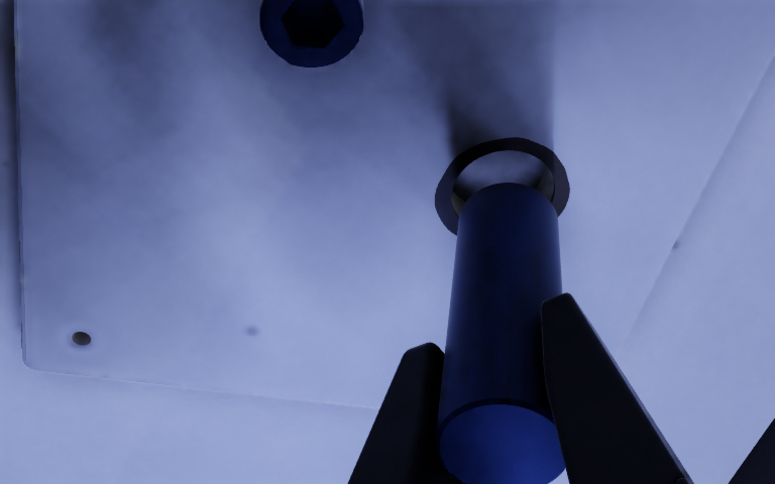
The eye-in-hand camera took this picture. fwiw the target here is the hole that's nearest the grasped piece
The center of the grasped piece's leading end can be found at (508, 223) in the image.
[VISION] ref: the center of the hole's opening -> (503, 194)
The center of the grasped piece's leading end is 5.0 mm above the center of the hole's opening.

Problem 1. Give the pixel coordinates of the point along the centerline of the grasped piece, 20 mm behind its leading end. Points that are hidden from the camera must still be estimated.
(505, 298)

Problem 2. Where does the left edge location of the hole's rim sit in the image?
(452, 207)

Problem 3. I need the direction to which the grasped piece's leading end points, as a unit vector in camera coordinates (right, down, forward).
[0.13, -0.56, 0.82]

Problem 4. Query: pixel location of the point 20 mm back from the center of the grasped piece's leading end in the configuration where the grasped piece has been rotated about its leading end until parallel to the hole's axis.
(529, 306)

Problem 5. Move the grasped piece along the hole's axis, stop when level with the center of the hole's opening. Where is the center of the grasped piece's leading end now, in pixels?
(503, 205)

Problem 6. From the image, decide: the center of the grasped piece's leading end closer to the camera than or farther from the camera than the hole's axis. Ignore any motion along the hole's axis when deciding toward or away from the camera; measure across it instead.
farther

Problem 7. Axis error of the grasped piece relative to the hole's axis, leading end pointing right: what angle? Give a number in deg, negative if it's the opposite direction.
8.9

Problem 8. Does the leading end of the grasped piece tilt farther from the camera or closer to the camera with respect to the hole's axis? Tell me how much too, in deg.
6.6 degrees farther

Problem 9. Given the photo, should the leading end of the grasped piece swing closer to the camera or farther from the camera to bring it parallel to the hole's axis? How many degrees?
6.6 degrees closer

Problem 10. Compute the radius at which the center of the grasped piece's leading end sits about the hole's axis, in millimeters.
2.3
